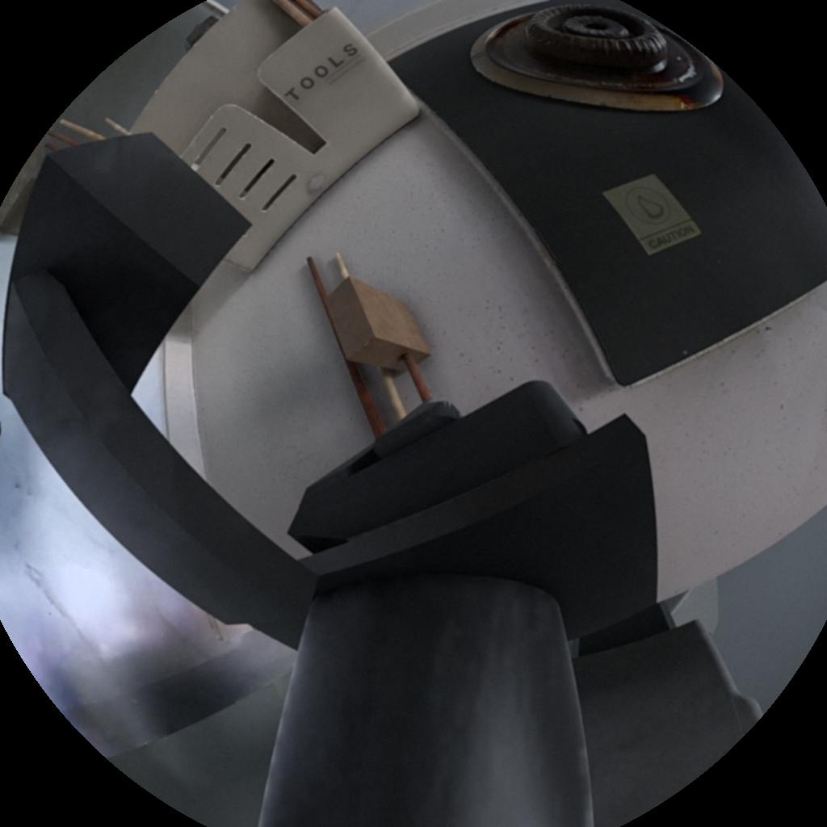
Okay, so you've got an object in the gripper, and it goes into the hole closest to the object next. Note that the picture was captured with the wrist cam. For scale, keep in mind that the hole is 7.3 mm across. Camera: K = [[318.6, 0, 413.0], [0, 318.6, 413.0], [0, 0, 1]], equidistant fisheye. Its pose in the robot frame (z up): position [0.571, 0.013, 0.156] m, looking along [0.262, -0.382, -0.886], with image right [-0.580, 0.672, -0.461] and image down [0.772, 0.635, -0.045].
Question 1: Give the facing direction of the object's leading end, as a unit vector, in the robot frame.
[-0.39, -0.92, 0.01]
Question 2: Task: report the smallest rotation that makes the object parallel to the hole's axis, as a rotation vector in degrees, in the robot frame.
[1, 0, 0]
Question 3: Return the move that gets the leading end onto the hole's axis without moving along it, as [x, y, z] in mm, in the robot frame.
[2.1, -0.9, -0.9]
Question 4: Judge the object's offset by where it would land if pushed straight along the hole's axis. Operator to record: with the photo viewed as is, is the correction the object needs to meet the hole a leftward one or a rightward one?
Leftward
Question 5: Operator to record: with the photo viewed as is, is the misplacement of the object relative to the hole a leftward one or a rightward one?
Rightward
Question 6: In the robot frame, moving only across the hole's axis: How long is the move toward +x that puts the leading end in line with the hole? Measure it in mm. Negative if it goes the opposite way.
2
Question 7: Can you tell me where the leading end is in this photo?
[406, 355]
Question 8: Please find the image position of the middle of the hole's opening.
[403, 357]
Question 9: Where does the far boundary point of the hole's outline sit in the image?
[404, 359]
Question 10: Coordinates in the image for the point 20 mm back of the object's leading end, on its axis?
[422, 390]
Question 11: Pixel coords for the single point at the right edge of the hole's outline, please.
[409, 354]
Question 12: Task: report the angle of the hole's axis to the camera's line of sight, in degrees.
66 deg
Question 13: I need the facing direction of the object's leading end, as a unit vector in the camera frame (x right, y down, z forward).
[-0.40, -0.89, 0.24]
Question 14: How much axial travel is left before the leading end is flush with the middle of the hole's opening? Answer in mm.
1 mm
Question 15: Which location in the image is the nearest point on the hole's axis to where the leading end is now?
[403, 358]
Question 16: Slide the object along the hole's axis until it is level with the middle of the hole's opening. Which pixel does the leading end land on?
[405, 354]
